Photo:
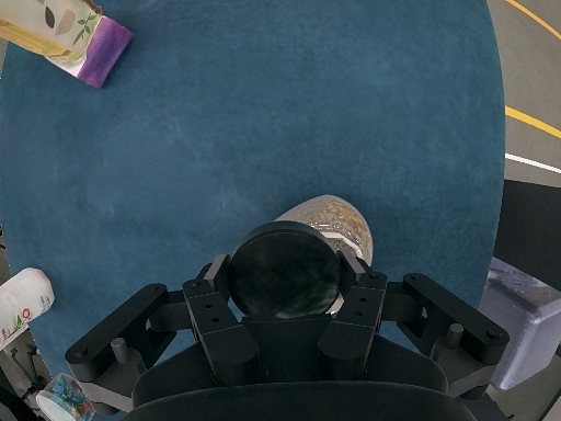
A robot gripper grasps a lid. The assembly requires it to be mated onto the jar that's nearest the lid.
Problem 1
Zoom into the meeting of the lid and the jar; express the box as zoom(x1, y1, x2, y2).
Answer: zoom(160, 50, 490, 380)
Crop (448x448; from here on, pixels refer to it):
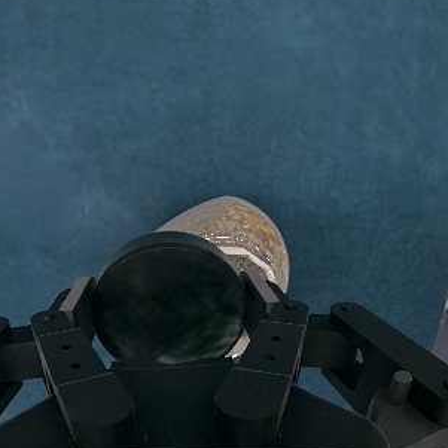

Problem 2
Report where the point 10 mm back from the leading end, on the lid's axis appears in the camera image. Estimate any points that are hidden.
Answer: (169, 312)

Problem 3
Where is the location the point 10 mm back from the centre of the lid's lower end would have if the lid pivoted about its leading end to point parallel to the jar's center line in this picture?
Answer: (170, 310)

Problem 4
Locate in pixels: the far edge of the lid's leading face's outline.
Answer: (188, 355)

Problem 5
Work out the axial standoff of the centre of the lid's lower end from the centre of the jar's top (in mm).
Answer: 9.9

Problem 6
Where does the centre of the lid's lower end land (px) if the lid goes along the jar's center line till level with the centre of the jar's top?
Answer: (167, 291)

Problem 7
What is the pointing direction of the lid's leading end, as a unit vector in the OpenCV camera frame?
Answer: [-0.01, -0.28, 0.96]

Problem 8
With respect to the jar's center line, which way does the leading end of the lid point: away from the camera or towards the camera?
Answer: Towards

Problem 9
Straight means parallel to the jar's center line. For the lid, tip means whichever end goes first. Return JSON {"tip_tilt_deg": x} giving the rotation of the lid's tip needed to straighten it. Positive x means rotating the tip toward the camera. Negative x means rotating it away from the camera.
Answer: {"tip_tilt_deg": -4.7}

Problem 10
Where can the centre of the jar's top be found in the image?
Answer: (225, 309)

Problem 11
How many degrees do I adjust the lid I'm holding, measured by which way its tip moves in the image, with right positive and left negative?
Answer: -3.0°

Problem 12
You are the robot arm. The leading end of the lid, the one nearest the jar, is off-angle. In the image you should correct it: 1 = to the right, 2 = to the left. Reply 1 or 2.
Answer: 2

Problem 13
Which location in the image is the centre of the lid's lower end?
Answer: (168, 300)

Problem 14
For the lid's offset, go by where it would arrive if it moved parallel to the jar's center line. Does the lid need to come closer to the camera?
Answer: No.
